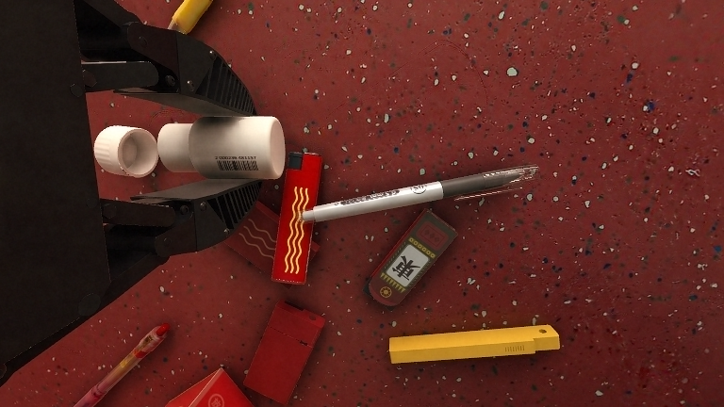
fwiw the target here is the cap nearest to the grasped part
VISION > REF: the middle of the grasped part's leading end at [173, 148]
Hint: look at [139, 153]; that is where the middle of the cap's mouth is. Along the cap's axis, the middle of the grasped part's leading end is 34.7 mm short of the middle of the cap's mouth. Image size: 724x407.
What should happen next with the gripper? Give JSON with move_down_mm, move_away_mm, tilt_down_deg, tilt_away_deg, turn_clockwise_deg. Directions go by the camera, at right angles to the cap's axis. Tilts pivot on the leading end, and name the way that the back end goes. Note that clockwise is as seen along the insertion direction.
{"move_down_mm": 5.6, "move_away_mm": 16.2, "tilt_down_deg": 8, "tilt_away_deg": -7, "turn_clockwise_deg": 0}
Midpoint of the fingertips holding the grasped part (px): [241, 148]
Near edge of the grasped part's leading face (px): [157, 145]
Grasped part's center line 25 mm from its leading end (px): [219, 148]
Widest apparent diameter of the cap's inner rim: 43 px
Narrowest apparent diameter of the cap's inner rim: 36 px
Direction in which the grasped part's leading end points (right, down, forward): [-1.00, 0.00, -0.01]
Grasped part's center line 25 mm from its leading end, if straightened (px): [216, 154]
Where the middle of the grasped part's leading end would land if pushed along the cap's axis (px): [116, 140]
